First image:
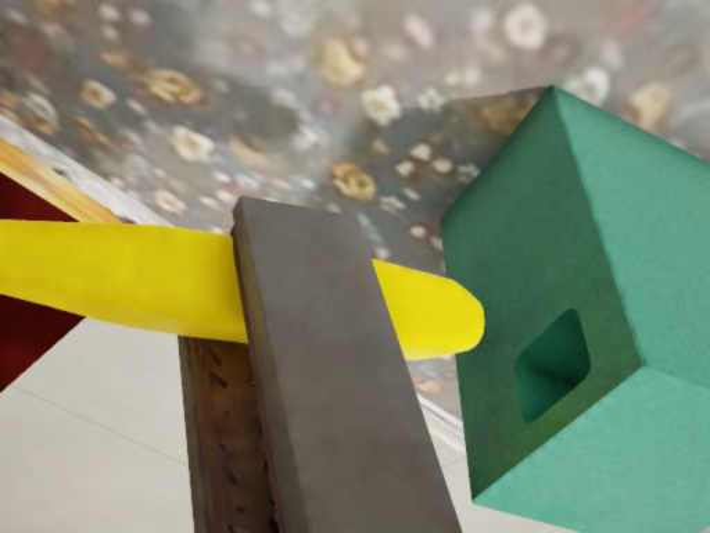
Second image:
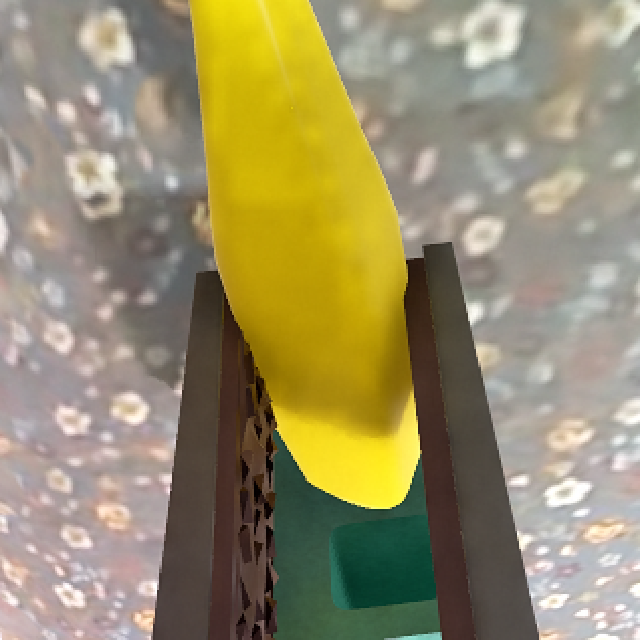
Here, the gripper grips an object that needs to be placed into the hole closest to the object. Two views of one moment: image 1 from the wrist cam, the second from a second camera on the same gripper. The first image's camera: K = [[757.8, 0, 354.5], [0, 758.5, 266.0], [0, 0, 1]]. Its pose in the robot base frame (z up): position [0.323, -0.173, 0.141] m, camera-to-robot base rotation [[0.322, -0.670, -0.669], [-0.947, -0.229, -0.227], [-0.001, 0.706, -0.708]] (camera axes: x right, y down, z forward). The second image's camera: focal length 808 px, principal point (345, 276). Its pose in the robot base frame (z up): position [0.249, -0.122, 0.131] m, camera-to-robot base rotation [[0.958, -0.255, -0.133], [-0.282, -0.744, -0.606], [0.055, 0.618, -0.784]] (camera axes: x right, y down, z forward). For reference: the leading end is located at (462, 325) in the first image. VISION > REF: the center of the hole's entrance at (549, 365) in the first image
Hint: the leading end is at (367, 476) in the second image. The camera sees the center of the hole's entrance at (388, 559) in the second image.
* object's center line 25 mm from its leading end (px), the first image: (346, 307)
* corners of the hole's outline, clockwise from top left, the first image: (512, 360), (574, 301), (593, 372), (524, 429)
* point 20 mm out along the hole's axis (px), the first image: (461, 335)
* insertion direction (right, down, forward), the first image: [0.89, 0.32, 0.32]
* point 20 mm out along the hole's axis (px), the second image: (374, 489)
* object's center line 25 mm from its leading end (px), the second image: (348, 400)
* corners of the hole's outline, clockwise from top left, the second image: (328, 526), (440, 511), (454, 596), (332, 612)
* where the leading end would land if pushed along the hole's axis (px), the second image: (380, 541)
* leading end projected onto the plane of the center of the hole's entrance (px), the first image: (542, 353)
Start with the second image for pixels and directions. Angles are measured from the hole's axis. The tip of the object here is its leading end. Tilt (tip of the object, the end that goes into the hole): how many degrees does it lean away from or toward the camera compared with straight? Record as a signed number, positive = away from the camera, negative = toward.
12.8°
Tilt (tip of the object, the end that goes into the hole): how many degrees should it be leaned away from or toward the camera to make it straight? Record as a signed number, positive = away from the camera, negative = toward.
-12.8°
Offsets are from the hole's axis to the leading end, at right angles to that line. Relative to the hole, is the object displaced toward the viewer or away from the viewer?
Away from the viewer
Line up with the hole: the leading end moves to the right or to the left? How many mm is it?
1 mm right
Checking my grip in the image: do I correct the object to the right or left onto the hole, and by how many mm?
Right, 1 mm
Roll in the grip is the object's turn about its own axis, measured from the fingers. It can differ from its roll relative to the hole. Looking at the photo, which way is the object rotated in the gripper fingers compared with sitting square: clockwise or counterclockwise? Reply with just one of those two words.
clockwise
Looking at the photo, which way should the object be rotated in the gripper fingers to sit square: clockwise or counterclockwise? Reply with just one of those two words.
counterclockwise
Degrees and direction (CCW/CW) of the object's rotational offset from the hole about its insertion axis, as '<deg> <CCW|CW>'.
25.6 CW
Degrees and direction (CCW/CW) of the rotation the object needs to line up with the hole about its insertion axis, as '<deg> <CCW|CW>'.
25.6 CCW
